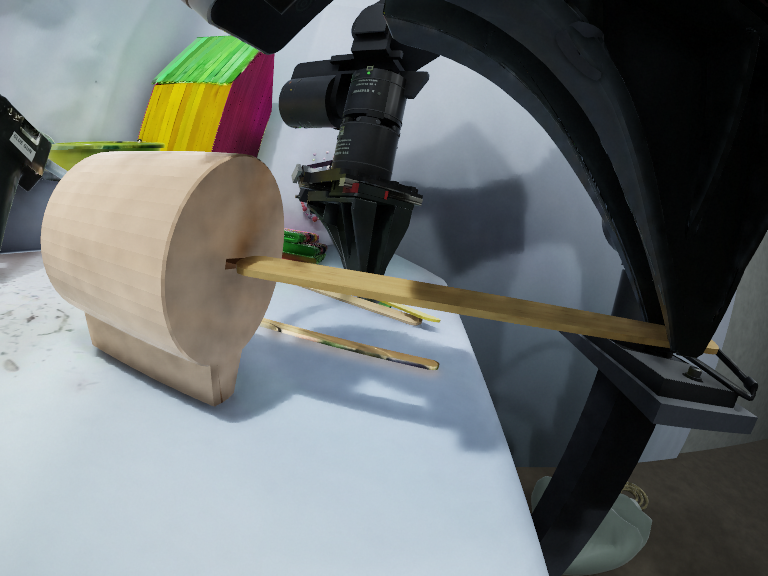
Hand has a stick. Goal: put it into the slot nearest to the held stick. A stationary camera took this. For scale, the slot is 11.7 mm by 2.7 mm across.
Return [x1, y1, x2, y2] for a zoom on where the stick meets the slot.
[190, 170, 400, 380]
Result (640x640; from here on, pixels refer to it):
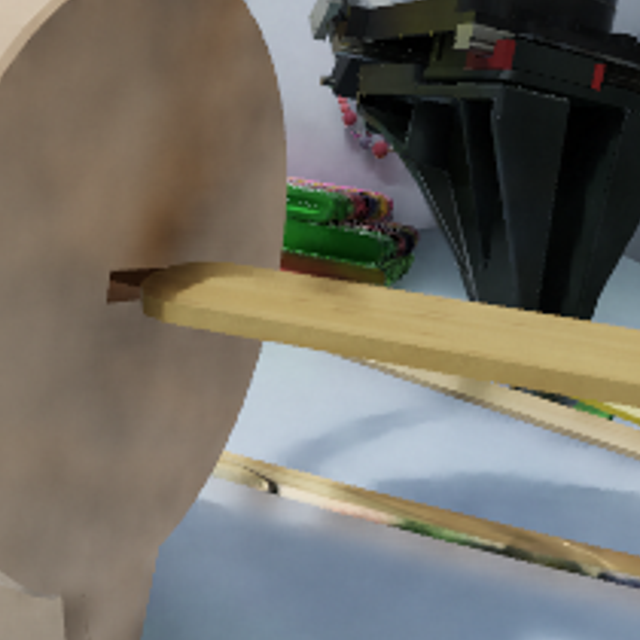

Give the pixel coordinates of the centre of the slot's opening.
(145, 284)

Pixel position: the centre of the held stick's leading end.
(152, 283)

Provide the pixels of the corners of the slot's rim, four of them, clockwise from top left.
(110, 270), (181, 266), (177, 296), (106, 303)

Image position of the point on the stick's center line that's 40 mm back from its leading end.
(614, 362)

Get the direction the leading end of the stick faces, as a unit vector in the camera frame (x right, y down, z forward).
[-0.98, -0.17, 0.12]

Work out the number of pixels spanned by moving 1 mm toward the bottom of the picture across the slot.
11.6

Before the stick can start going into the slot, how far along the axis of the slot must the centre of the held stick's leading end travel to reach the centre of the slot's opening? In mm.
0.9 mm

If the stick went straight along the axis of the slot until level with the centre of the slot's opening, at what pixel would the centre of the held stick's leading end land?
(143, 281)

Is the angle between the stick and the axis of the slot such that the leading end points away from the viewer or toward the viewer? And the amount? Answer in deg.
0°

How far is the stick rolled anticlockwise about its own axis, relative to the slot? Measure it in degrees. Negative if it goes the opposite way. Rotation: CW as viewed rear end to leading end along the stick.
+15

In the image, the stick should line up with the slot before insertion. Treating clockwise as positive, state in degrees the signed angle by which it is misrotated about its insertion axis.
-15°

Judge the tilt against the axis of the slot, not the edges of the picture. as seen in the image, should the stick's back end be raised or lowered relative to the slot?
it should be lowered.

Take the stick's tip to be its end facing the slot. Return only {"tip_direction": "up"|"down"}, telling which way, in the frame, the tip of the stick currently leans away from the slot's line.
{"tip_direction": "down"}

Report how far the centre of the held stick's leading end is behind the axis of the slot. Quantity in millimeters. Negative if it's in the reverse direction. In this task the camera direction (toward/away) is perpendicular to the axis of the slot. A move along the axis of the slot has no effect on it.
-0.5
